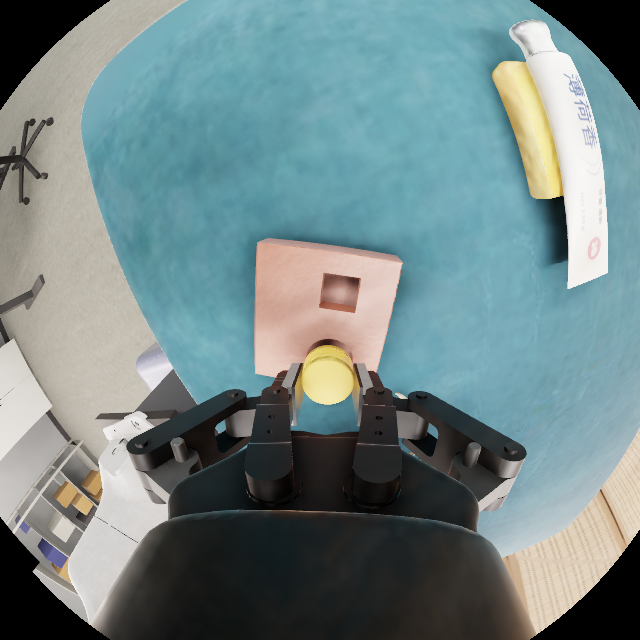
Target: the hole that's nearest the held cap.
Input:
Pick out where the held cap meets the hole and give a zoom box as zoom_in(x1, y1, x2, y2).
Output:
zoom_in(280, 300, 390, 410)
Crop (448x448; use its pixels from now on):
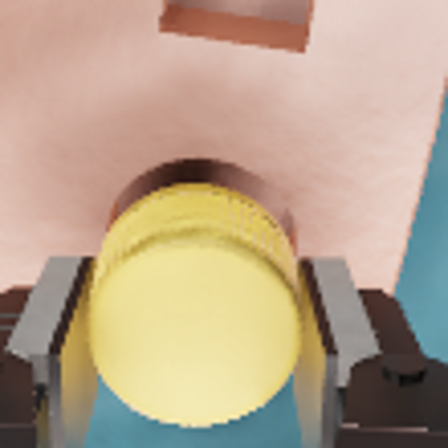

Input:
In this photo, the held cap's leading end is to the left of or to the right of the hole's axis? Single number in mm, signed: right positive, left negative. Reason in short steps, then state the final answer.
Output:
Leading end at [196, 279], hole at [201, 242]
Gap along the axis ≈ 14.4 mm
Pushed straight in, it lands at [203, 229]
Its miss has a component of 0.3 px right
Scale that way ≈ 6.07 px/mm
Offset = 0.3 / 6.07 = 0.0 mm
Answer: 0.0

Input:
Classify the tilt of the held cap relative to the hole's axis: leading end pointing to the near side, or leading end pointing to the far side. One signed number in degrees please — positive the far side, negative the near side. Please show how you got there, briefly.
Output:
Leading end at [196, 279]
20 mm back along its center line: [194, 335]
If it were straight, that would be at [184, 360]
The difference has a component of 24.5 px to the near side
At about 5.68 px/mm, that's 24.5 / 5.68 = 4.3 mm
Its rear end leans asin(4.3 / 20) = 12° that way, so its leading end points to the far side
Answer: 12

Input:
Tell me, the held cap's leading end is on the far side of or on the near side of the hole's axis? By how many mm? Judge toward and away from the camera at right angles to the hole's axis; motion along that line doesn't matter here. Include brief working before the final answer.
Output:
Leading end at [196, 279], hole at [201, 242]
Gap along the axis ≈ 14.4 mm
Pushed straight in, it lands at [203, 229]
Its miss has a component of 13.1 px to the near side
Scale that way ≈ 5.09 px/mm
Offset = 13.1 / 5.09 = 2.6 mm
Answer: 2.6 mm to the near side

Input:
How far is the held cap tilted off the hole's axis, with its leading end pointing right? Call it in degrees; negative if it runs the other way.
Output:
-3

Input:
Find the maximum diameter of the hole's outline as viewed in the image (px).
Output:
191

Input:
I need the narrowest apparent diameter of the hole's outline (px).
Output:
159

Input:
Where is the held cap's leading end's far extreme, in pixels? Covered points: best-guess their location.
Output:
[184, 366]

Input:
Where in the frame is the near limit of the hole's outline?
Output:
[213, 159]

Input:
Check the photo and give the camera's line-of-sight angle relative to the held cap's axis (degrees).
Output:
23

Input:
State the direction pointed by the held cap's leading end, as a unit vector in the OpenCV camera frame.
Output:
[0.04, -0.21, 0.98]

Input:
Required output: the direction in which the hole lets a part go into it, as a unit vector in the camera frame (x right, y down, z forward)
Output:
[0.11, -0.41, 0.91]

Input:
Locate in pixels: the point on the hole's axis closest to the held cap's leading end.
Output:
[194, 292]
